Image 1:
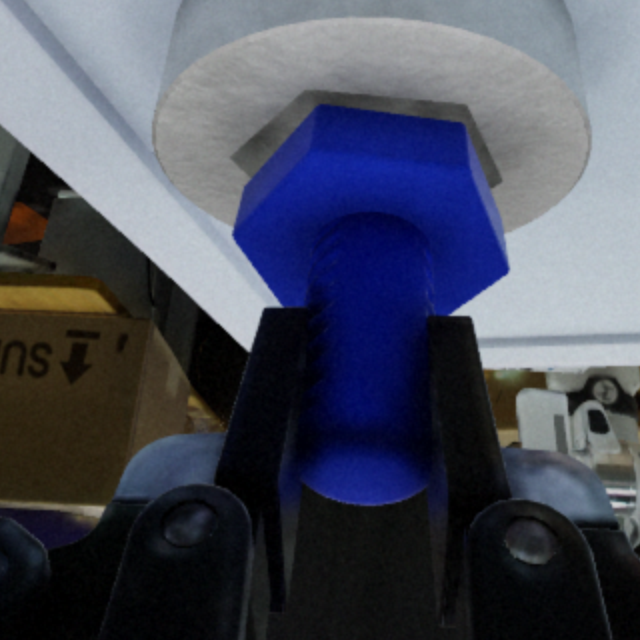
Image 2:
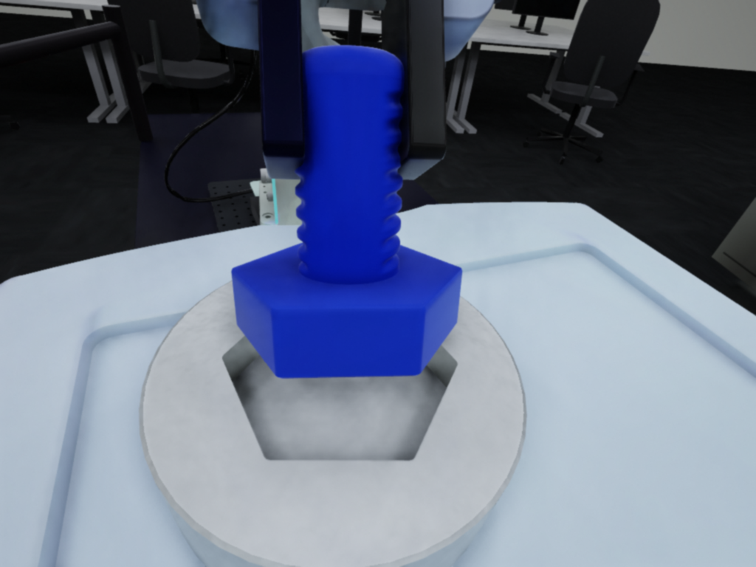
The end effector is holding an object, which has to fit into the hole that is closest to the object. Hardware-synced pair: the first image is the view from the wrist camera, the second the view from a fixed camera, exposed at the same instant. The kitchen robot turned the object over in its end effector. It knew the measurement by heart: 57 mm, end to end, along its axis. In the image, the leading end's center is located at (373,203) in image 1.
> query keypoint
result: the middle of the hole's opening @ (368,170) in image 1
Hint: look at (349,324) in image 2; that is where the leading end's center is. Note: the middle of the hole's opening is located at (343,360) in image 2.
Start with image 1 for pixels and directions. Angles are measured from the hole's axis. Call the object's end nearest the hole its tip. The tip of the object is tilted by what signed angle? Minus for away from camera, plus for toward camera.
-18.8°
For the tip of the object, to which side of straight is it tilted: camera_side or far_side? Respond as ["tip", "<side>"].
["tip", "far_side"]
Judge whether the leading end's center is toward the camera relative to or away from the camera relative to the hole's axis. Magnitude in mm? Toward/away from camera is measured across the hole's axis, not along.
Toward, 2.7 mm
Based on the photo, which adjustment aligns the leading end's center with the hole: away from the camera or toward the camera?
Away
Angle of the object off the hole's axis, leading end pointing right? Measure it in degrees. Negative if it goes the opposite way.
0.9
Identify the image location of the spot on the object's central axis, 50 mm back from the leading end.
(363,434)
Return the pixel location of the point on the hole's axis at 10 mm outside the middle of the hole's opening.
(366,212)
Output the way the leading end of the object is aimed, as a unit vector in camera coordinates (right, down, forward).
[0.07, -0.65, 0.76]
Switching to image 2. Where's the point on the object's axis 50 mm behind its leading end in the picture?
(348,92)
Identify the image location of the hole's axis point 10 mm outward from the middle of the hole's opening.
(345,331)
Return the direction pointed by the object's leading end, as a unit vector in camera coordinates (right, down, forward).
[-0.02, 0.94, 0.35]
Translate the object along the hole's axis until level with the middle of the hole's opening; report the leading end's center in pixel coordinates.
(347,351)
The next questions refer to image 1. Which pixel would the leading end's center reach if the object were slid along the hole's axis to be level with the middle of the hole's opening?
(374,163)
